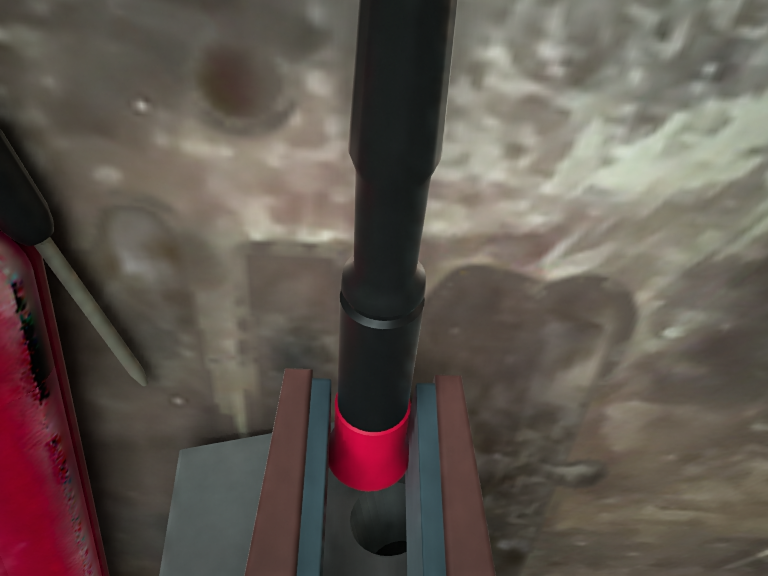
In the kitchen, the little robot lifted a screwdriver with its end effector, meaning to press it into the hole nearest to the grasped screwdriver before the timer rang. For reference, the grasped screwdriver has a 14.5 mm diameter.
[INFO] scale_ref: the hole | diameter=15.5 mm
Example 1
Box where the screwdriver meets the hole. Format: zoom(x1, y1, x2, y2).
zoom(160, 126, 610, 576)
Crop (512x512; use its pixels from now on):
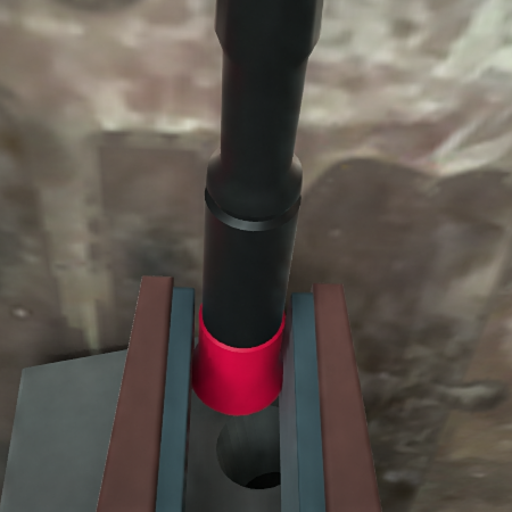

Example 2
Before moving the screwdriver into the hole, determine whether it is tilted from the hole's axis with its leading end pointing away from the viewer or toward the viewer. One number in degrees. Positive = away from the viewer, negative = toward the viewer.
8

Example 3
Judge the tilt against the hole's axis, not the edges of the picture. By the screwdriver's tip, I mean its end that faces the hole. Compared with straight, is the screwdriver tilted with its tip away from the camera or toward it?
It's tilted with its tip away from the camera.

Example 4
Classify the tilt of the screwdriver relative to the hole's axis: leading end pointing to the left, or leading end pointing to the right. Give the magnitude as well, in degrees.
left, 9°

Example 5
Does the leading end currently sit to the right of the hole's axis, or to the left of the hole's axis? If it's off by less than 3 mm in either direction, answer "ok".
ok

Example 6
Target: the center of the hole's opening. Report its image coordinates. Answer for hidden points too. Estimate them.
(261, 445)

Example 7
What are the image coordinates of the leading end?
(236, 374)

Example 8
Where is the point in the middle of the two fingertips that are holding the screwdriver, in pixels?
(239, 333)

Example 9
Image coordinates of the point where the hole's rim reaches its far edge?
(253, 406)

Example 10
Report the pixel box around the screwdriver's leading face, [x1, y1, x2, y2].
[188, 333, 284, 419]

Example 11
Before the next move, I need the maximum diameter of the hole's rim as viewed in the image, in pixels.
93 px

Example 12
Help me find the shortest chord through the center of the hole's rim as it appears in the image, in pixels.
83 px

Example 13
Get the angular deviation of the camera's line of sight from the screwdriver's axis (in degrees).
31°

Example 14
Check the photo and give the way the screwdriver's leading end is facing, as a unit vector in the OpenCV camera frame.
[-0.06, 0.71, 0.70]

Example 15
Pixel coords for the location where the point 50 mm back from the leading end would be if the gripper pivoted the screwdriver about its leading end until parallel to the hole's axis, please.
(175, 90)

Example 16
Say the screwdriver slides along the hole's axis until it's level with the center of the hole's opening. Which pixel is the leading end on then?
(252, 446)
